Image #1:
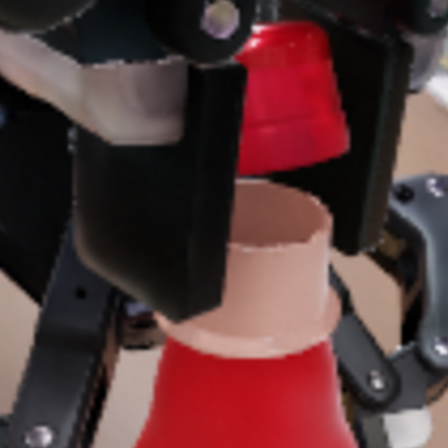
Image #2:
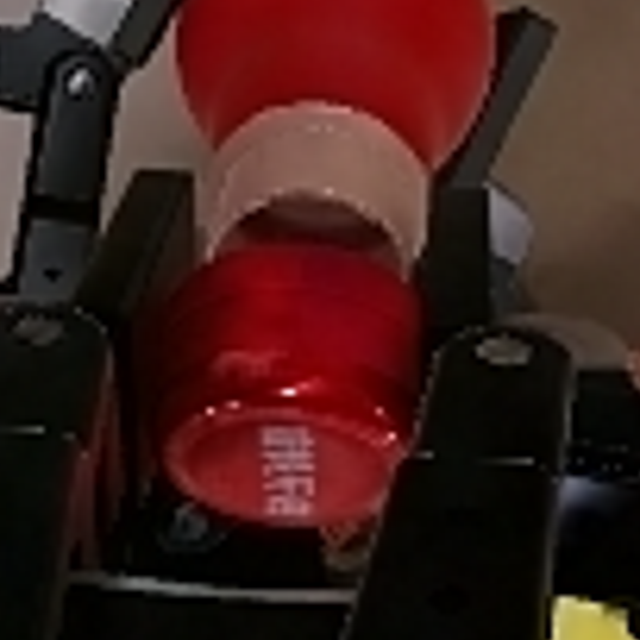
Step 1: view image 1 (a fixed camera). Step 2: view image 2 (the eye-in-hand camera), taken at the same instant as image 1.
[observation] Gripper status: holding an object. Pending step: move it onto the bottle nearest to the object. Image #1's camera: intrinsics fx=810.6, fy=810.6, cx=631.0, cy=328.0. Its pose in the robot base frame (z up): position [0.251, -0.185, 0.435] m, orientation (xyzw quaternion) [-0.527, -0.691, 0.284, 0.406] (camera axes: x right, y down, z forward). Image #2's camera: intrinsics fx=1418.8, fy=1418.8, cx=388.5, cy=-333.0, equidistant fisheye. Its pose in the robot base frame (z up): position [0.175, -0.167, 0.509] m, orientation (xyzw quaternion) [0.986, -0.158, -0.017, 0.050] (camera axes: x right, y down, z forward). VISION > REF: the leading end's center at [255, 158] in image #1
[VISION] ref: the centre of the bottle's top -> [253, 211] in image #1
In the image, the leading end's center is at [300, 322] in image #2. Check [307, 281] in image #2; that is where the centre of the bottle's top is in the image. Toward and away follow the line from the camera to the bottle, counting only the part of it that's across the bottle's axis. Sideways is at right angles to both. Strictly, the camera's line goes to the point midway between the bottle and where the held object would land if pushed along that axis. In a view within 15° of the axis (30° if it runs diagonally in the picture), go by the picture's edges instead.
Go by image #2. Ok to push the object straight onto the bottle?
Not yet. Tilt the object's back end 3° left and 21° toward the camera, pivoting on its leading end. Then guide it straight on.
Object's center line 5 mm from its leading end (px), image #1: [247, 125]
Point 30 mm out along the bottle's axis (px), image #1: [258, 20]
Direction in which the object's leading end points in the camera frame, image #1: [0.07, 0.92, 0.39]
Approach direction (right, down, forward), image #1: [-0.26, 0.82, 0.51]
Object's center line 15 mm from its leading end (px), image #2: [290, 437]
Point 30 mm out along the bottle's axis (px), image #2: [284, 438]
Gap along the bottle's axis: 9.1 mm
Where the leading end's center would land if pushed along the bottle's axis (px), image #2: [306, 280]
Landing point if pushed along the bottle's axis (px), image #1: [254, 211]
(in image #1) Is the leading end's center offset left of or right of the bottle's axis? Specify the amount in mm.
Right, 0.2 mm
